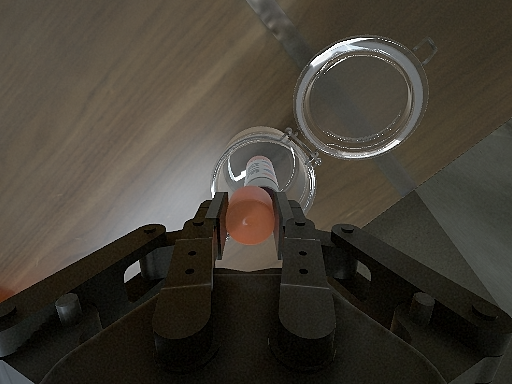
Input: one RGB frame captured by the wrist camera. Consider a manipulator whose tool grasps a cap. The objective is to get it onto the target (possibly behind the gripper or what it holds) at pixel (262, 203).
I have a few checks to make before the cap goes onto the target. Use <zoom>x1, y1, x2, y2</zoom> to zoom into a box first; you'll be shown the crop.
<zoom>210, 130, 330, 250</zoom>
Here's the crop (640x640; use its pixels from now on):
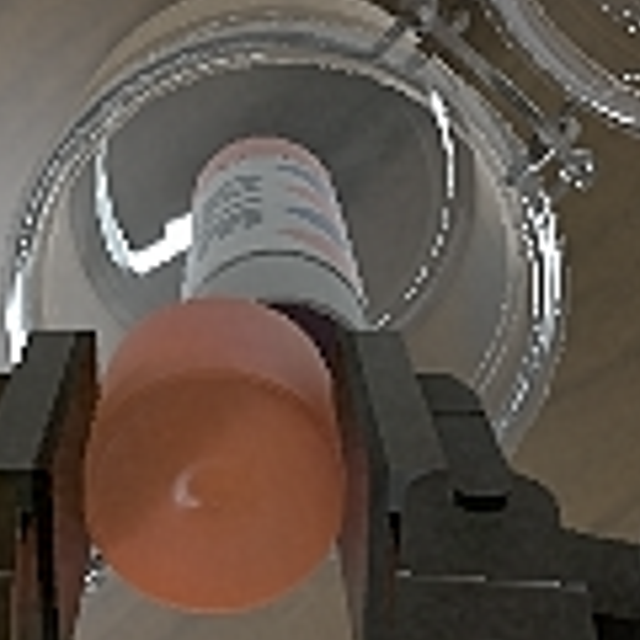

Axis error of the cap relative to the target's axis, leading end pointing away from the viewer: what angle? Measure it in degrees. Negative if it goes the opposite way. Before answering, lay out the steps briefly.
If it were straight, the cap would be seen about 22° from end-on
It's seen about 22° from end-on
Its tail end leans 22 - 22 = 0°
=> 0

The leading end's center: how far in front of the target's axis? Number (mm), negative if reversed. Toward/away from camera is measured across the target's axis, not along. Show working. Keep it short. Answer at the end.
Leading end at (216, 407), target at (279, 391)
Gap along the axis ≈ 11.6 mm
Pushed straight on, it lands at (218, 372)
Its miss has a component of 20.8 px toward the viewer
Scale that way ≈ 7.57 px/mm
Offset = 20.8 / 7.57 = 2.7 mm
=> 2.7

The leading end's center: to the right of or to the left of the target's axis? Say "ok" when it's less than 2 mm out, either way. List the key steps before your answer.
Leading end at (216, 407), target at (279, 391)
Gap along the axis ≈ 11.6 mm
Pushed straight on, it lands at (218, 372)
Its miss has a component of 60.7 px to the left
Scale that way ≈ 8.08 px/mm
Offset = 60.7 / 8.08 = 7.5 mm
=> Left
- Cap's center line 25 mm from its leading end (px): (214, 500)
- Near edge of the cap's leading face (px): (213, 295)
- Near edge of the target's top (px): (277, 294)
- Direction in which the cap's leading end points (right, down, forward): [-0.01, -0.32, 0.95]
